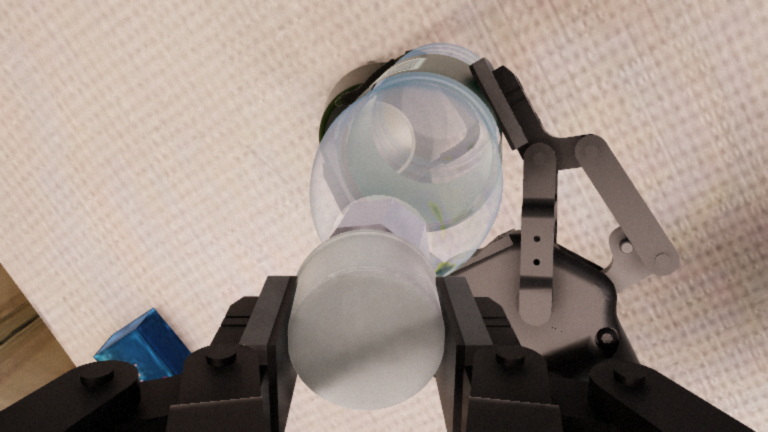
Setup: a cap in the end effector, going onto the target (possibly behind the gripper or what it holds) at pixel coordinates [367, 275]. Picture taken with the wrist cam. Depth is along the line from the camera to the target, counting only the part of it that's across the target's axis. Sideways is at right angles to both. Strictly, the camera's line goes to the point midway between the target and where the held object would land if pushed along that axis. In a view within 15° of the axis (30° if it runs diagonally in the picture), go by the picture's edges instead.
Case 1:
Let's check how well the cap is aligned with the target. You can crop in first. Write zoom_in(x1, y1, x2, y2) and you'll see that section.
zoom_in(270, 160, 470, 360)
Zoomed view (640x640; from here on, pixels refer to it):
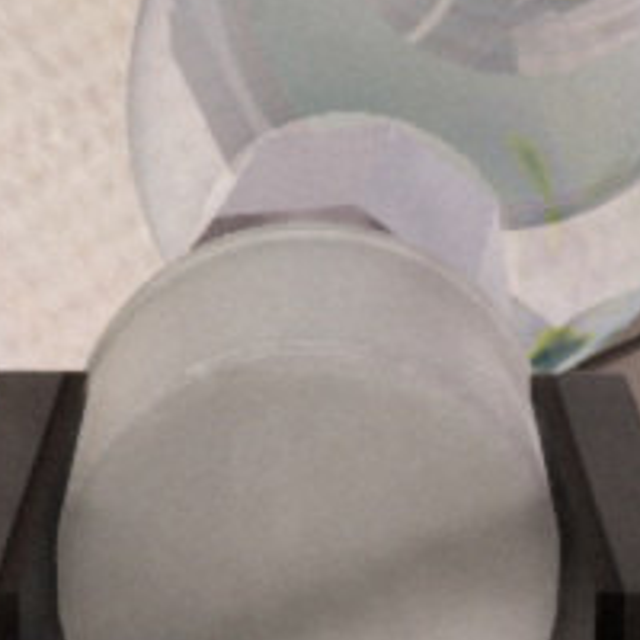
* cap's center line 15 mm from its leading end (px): (308, 539)
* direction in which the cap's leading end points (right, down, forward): [-0.02, -0.30, 0.95]
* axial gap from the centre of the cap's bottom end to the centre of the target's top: 4.8 mm
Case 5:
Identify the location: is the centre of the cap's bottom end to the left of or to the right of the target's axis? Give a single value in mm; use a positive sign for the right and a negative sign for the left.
1.8
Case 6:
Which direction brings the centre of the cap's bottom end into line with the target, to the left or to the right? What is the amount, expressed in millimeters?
left, 1.8 mm
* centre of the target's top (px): (312, 370)
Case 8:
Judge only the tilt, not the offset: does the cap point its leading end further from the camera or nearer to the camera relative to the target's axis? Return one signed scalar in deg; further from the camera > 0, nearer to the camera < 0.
7
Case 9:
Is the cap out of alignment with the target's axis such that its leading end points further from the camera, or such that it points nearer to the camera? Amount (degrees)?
further, 7 deg
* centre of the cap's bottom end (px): (309, 444)
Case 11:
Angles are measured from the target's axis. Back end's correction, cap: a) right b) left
b
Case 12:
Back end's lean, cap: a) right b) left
a
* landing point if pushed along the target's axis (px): (321, 414)
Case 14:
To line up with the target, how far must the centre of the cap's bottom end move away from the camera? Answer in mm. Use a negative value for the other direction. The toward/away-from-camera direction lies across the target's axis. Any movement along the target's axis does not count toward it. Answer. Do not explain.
-3.1
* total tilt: 11 deg
